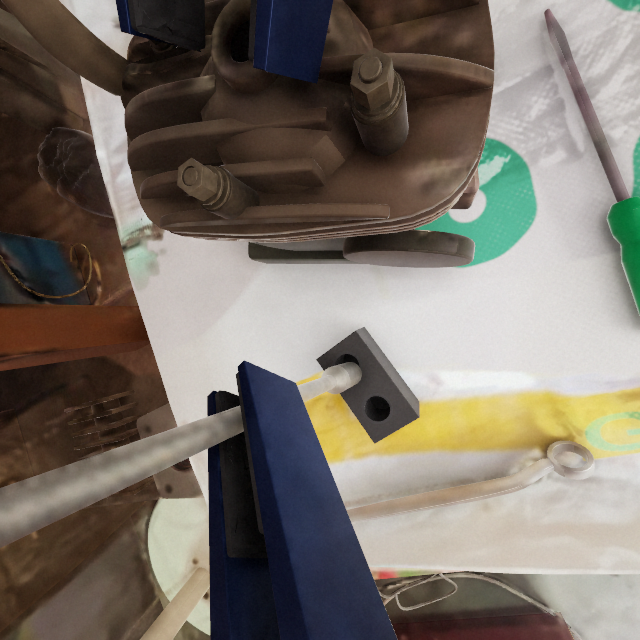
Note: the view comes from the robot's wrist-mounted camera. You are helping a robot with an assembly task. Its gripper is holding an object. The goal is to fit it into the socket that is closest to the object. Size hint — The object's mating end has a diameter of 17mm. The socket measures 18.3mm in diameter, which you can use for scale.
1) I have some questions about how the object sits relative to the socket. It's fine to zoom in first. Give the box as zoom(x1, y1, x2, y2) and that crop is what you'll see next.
zoom(300, 330, 400, 430)
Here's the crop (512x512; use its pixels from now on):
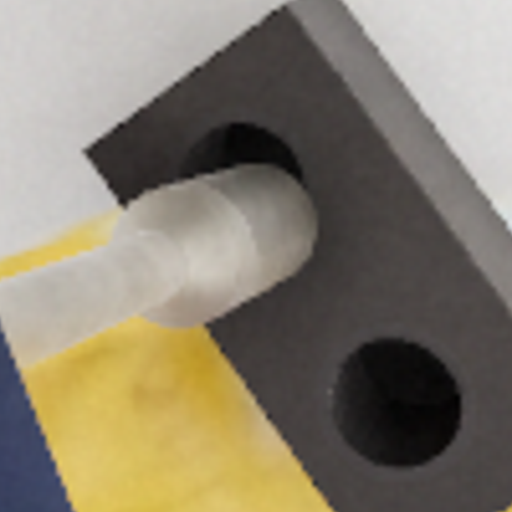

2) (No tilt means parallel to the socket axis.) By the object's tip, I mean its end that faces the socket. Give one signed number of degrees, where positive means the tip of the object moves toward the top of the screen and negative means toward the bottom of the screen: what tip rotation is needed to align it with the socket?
5

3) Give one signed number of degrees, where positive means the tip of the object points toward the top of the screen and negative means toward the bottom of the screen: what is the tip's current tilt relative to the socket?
-5

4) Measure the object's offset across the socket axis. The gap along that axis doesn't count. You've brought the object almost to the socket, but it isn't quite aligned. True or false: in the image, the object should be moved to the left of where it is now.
True

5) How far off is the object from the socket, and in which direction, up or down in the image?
4 mm down

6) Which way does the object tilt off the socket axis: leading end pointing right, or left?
Right

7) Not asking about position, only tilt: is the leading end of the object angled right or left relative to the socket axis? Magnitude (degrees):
Right, 5 degrees

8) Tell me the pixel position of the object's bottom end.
[259, 222]

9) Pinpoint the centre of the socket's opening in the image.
[240, 186]

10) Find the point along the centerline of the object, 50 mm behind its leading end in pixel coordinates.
[127, 278]

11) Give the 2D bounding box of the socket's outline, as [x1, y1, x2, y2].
[178, 122, 304, 249]

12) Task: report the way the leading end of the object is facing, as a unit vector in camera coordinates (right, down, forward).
[0.39, 0.04, 0.92]

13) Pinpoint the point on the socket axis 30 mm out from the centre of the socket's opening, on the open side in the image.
[186, 233]

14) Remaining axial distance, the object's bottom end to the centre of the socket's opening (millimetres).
3 mm

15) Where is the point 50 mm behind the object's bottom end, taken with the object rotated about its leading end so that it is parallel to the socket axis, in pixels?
[162, 322]
